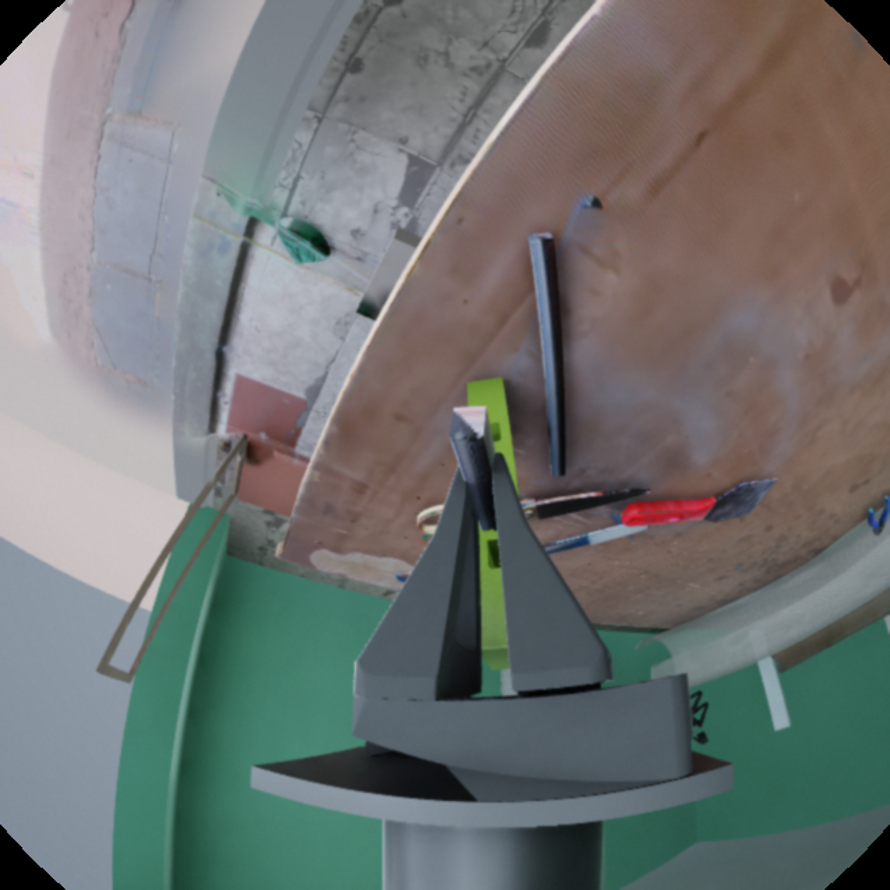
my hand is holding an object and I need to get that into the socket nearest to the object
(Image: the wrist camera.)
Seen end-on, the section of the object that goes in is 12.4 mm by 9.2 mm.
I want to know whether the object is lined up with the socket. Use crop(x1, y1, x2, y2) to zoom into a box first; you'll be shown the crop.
crop(420, 440, 580, 600)
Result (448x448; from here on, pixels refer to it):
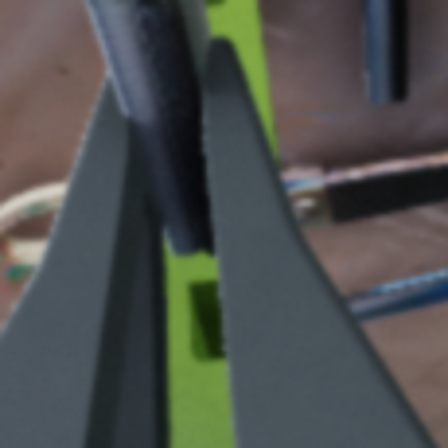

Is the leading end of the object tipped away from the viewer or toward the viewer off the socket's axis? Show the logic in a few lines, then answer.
Leading end at [204, 219]
30 mm back along its center line: [174, 97]
If it were straight, that would be at [173, 88]
The difference has a component of 8.8 px toward the viewer
At about 6.74 px/mm, that's 8.8 / 6.74 = 1.3 mm
Its rear end leans asin(1.3 / 30) = 2° that way, so its leading end points away from the viewer
=> away

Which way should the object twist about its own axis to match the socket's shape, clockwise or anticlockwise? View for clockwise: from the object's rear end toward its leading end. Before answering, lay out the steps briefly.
Across its leading end, its midline runs from [172, 218] to [238, 219]
Matched to the socket, that would run from [172, 222] to [238, 215]
So it's rolled about 8° clockwise
=> anticlockwise

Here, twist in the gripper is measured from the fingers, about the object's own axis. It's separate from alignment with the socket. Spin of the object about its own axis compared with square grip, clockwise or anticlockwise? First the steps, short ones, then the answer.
Across its leading end, its midline runs from [172, 218] to [238, 219]
Square in the fingers, that would run from [171, 222] to [238, 215]
So it's rolled about 7° clockwise
=> clockwise

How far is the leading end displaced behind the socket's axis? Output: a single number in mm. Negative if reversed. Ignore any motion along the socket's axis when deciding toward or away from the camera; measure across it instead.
-0.1

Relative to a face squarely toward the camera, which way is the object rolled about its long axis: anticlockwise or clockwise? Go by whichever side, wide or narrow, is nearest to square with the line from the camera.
clockwise
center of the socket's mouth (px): [224, 318]
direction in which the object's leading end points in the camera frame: [0.21, 0.62, 0.76]
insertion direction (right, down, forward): [0.22, 0.65, 0.73]
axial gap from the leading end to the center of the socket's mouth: 31.8 mm
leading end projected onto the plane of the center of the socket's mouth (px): [228, 317]
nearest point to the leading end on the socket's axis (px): [200, 219]
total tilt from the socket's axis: 2°
